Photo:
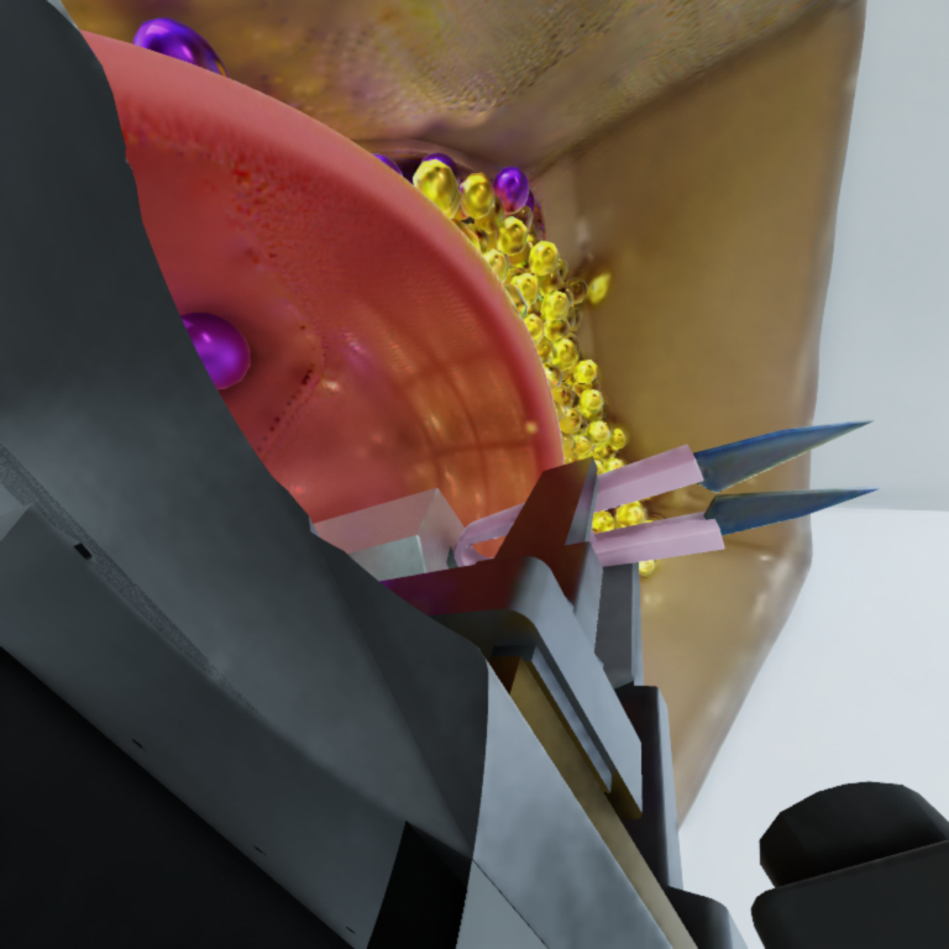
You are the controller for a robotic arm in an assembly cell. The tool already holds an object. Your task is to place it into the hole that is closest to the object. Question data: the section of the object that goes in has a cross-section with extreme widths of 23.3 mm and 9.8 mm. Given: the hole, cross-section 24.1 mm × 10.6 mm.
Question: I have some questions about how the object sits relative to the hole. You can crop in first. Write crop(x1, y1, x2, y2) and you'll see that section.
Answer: crop(340, 350, 750, 760)
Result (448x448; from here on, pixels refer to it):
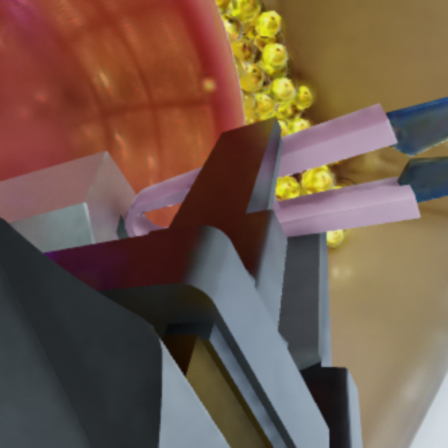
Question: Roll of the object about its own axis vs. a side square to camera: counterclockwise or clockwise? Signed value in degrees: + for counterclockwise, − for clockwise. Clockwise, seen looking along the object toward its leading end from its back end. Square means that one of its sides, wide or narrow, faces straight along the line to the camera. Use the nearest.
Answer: 32
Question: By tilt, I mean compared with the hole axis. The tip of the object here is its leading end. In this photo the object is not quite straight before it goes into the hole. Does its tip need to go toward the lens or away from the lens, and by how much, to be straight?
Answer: Toward the lens, 17°
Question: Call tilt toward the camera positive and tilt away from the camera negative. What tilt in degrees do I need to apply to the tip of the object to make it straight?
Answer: +17°
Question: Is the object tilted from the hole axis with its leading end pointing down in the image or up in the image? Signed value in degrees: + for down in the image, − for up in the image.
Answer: -1
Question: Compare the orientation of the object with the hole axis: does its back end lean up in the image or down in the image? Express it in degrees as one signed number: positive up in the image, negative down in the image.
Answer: -1
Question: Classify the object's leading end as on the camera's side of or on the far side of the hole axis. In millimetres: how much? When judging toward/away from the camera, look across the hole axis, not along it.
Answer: Far side, 1.6 mm
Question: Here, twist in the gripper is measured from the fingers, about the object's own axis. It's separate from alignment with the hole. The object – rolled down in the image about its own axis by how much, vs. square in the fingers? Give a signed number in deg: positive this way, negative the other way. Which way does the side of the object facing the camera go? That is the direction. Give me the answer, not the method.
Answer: 0
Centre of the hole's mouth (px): [131, 254]
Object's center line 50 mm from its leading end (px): [287, 187]
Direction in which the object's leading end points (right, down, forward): [-0.84, 0.30, 0.44]
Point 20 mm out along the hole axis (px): [193, 239]
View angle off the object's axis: 58 degrees
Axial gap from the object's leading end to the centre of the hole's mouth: 1.9 mm
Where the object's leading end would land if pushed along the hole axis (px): [127, 227]
